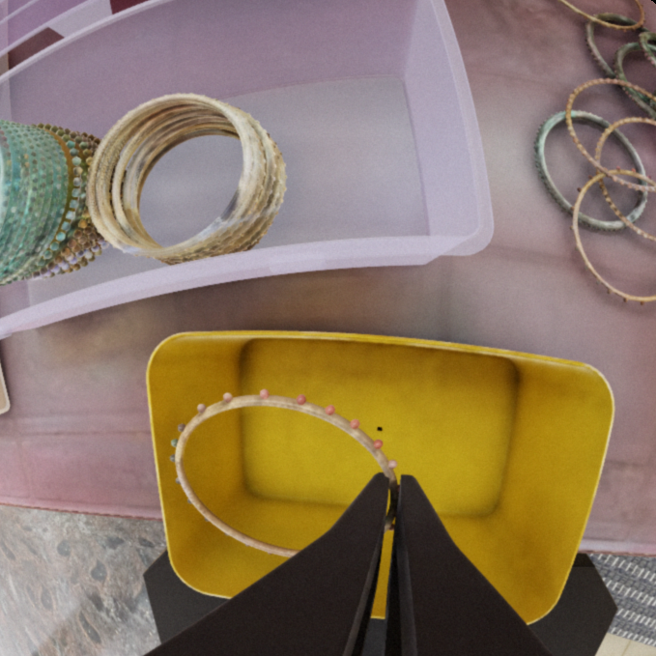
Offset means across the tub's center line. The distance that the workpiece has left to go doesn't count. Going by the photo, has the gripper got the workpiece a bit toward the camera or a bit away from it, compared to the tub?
A bit toward the camera, 1.1 mm.
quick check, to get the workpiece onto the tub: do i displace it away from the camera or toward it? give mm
away from the camera, 1.1 mm
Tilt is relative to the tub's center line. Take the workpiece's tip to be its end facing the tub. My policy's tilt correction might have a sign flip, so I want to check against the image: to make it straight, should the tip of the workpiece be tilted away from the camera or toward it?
The tip should be tilted away from the camera.
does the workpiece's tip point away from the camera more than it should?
no
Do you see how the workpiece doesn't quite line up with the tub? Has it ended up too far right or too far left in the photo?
It's ended up too far left.
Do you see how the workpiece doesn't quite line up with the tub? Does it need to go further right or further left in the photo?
It needs to go further right.
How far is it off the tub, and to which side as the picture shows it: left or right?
22.8 mm to the left
